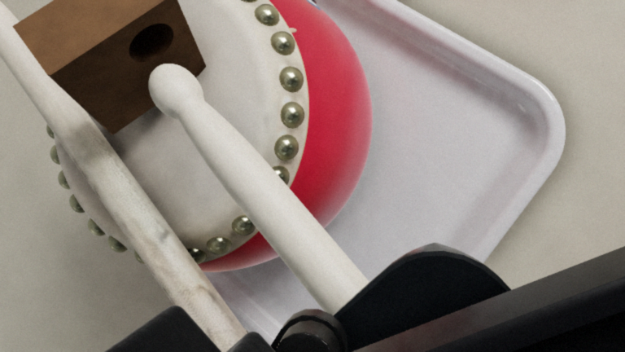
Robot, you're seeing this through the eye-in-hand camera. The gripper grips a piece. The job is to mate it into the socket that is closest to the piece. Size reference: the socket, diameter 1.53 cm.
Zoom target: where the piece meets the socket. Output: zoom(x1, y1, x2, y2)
zoom(50, 0, 260, 210)
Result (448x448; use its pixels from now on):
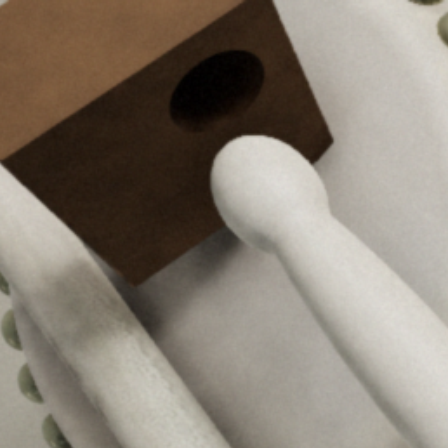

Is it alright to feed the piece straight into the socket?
Not yet. Move the piece 4 mm to the right and 3 mm toward the viewer. Then slide it straight in.

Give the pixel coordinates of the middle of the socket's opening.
(218, 92)

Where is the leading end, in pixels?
(231, 149)

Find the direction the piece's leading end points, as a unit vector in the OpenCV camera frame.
[-0.64, -0.73, 0.24]

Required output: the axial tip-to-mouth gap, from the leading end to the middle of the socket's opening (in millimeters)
6

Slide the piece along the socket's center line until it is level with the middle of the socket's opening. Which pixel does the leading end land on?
(206, 118)
